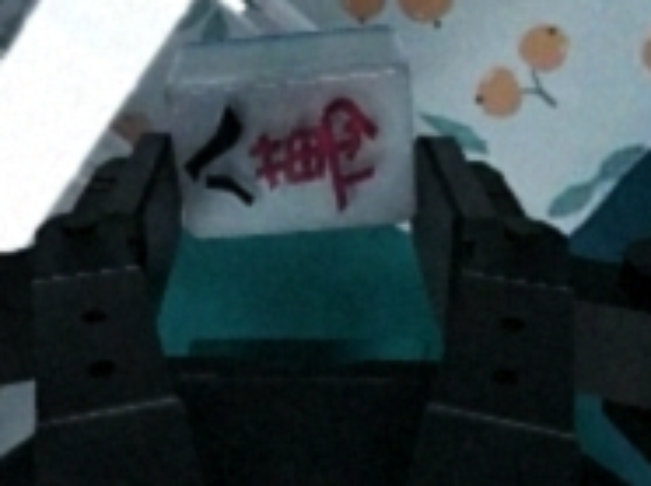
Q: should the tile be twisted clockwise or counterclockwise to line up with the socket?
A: counterclockwise
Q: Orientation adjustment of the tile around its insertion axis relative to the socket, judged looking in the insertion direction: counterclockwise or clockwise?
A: counterclockwise
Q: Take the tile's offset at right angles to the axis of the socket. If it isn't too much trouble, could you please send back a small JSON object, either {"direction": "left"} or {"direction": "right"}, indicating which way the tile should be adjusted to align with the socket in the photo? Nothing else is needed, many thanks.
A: {"direction": "right"}
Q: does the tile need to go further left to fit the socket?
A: no
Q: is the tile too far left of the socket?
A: yes
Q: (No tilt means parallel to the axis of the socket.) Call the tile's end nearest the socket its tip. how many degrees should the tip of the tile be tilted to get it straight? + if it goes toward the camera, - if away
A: +5°
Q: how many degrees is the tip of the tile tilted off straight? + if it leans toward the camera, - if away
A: -5°
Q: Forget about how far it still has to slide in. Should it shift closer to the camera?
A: Yes
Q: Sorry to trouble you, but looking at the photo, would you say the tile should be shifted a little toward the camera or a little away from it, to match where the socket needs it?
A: toward
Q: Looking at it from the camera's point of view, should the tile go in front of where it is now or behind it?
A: front
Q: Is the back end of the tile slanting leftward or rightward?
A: It slants leftward.
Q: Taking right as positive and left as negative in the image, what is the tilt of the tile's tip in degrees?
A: 7°
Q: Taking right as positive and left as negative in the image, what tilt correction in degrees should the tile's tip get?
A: -7°
